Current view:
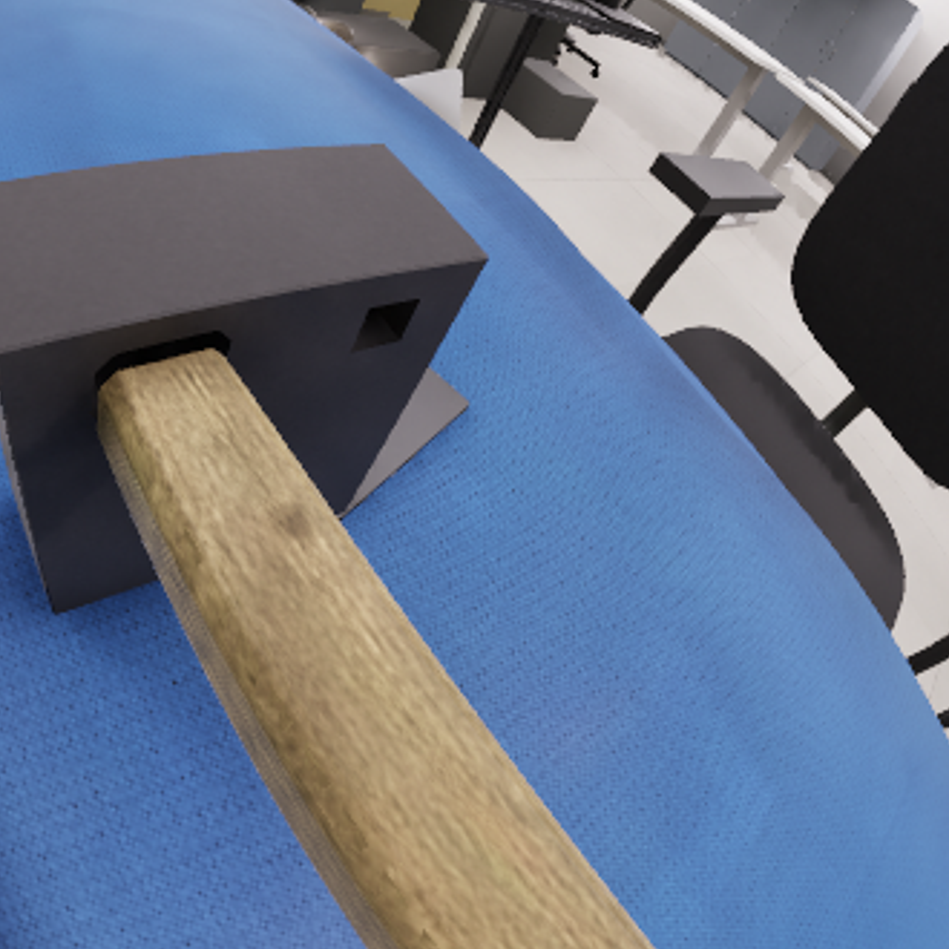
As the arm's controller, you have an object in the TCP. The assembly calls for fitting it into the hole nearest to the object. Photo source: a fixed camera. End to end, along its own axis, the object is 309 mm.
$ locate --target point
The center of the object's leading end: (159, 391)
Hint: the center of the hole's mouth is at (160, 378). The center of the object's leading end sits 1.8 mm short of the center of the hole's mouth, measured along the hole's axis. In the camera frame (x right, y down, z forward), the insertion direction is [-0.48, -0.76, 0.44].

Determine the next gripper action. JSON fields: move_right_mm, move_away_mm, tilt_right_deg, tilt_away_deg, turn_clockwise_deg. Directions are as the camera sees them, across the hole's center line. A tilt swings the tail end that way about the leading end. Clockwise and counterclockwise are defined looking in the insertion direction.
{"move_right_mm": 0.8, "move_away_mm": 0.1, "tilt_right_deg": -3, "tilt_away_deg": 8, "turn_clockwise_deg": 0}

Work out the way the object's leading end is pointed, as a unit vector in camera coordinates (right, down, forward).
[-0.51, -0.67, 0.54]

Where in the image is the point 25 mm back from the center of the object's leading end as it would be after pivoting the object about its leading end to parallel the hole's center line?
(243, 567)

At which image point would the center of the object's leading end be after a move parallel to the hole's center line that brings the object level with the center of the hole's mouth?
(154, 380)
